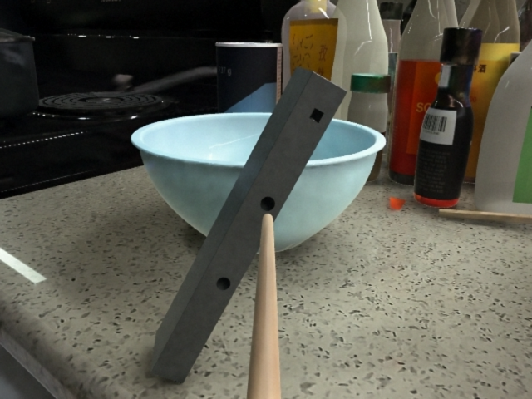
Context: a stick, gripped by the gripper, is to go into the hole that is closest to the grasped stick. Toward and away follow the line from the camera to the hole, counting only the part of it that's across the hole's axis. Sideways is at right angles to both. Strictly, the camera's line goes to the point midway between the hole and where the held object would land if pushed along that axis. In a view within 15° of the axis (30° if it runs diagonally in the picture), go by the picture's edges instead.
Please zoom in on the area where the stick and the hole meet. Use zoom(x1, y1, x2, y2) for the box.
zoom(190, 150, 310, 270)
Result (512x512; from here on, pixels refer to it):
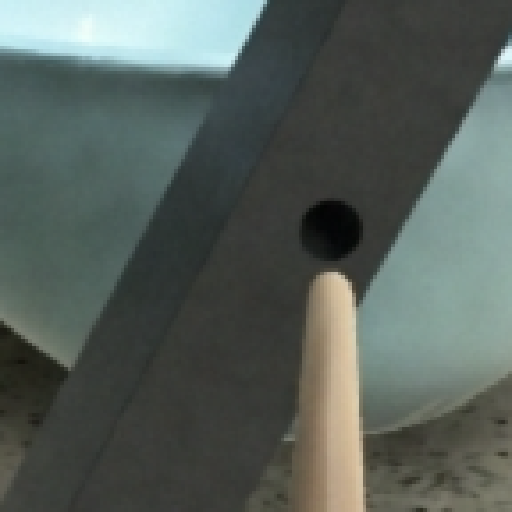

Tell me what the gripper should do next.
Swing the stick's back end 8 deg to the right and 3 deg further from the camera, pivoting on its leading end. Move the stick 1.8 mm to the right and 5.0 mm further from the camera. Then push it straight in.

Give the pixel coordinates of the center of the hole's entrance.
[331, 230]

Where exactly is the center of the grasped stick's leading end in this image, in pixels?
[331, 285]

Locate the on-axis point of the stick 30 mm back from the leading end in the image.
[327, 447]

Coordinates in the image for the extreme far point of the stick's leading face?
[338, 303]

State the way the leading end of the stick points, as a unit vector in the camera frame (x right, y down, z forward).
[0.01, -0.33, 0.94]

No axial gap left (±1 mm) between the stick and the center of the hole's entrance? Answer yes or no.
No

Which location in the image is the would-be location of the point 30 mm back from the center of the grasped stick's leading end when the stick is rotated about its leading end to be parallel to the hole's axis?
[394, 447]

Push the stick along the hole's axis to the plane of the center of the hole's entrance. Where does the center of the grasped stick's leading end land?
[294, 192]

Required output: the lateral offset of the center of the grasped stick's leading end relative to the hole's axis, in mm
5.3 mm
